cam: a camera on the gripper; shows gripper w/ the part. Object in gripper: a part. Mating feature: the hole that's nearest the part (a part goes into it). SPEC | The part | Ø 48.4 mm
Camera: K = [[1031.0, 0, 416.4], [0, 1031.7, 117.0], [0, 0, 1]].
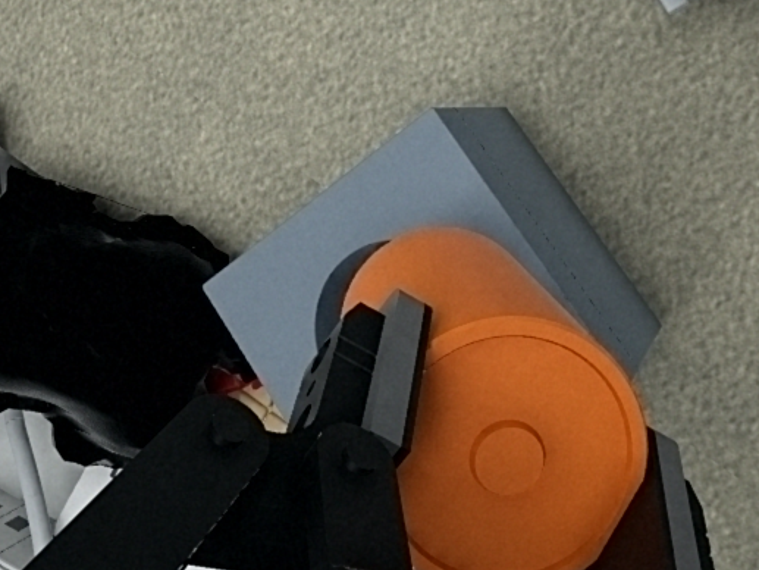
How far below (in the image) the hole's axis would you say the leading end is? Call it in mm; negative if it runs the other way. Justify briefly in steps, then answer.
Leading end at (439, 324), hole at (399, 333)
Gap along the axis ≈ 32.6 mm
Pushed straight in, it lands at (476, 300)
Its miss has a component of 39.1 px toward the top of the picture
Scale that way ≈ 3.6 px/mm
Offset = 39.1 / 3.6 = 10.9 mm
So: -10.9
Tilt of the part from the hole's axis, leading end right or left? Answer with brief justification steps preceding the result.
Leading end at (439, 324)
50 mm back along its center line: (476, 395)
If it were straight, that would be at (360, 376)
The difference has a component of 106.9 px right
At about 4.82 px/mm, that's 106.9 / 4.82 = 22.2 mm
Its tail end leans asin(22.2 / 50) = 26° that way, so its leading end points left
So: Left
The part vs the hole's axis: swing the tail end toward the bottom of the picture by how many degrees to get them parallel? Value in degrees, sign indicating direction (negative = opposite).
-4
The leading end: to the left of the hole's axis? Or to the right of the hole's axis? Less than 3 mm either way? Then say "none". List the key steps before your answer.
Leading end at (439, 324), hole at (399, 333)
Gap along the axis ≈ 32.6 mm
Pushed straight in, it lands at (476, 300)
Its miss has a component of 77.5 px right
Scale that way ≈ 3.44 px/mm
Offset = 77.5 / 3.44 = 22.5 mm
So: Right
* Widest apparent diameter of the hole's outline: 190 px
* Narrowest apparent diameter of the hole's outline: 170 px
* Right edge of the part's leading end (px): (537, 318)
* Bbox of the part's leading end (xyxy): [340, 226, 536, 421]
